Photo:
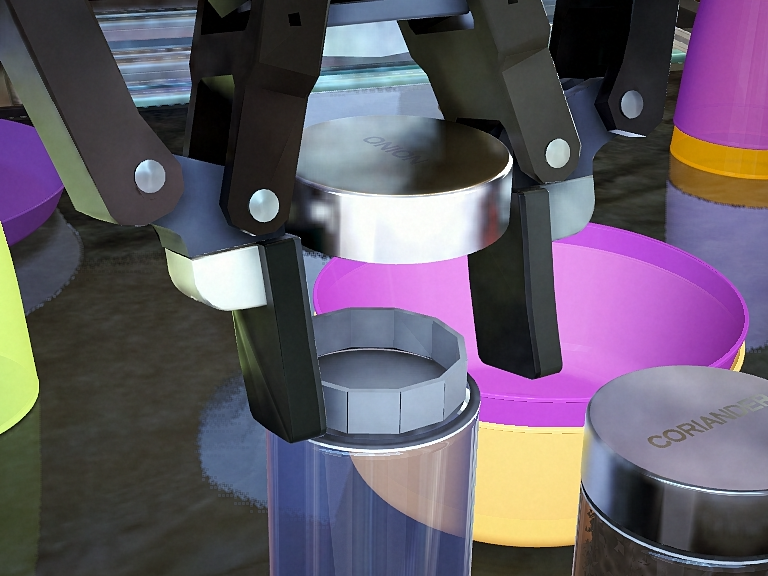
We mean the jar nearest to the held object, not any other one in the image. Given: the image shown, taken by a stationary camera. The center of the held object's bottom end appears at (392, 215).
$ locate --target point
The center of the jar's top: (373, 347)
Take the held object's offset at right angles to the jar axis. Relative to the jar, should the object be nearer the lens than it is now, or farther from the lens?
Farther
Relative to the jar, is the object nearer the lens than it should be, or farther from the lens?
Nearer
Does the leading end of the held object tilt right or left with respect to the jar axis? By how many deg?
0.2 deg left
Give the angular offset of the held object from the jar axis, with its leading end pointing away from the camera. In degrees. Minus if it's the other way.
1.8
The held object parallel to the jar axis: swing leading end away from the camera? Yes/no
No
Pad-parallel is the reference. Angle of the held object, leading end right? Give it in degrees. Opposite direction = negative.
0.1
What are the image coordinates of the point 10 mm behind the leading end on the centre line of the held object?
(393, 164)
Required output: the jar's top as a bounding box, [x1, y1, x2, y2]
[278, 306, 468, 392]
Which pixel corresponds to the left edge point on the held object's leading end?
(276, 212)
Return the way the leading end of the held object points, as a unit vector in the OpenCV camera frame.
[-0.02, 0.90, 0.44]
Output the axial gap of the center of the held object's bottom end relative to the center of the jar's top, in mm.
28
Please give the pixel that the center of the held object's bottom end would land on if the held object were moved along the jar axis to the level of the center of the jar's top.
(389, 351)
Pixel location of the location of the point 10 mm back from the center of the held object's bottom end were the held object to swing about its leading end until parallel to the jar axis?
(393, 164)
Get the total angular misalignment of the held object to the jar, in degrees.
1.8
